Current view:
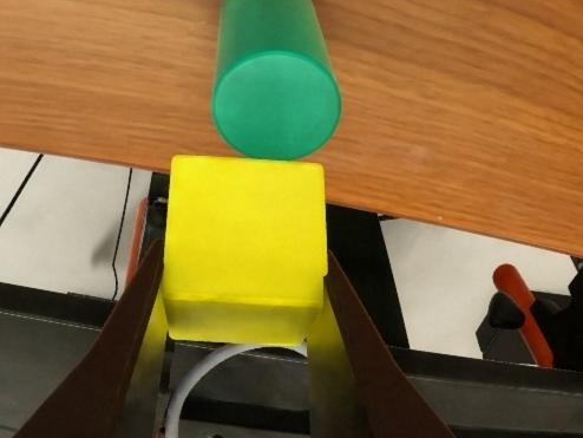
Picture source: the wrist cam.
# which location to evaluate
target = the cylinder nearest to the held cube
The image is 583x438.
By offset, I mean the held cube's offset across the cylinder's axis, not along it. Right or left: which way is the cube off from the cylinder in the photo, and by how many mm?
Left, 7.8 mm
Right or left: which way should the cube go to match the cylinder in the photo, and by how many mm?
Right, 7.8 mm
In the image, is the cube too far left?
Yes
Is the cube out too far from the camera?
Yes
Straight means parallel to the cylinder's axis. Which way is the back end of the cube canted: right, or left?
It's canted left.
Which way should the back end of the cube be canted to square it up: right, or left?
It should be canted right.
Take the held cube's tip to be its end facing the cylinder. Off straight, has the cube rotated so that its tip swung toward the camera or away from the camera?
Toward the camera
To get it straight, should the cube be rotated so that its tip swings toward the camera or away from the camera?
Away from the camera
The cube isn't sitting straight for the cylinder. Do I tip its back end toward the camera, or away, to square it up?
Toward
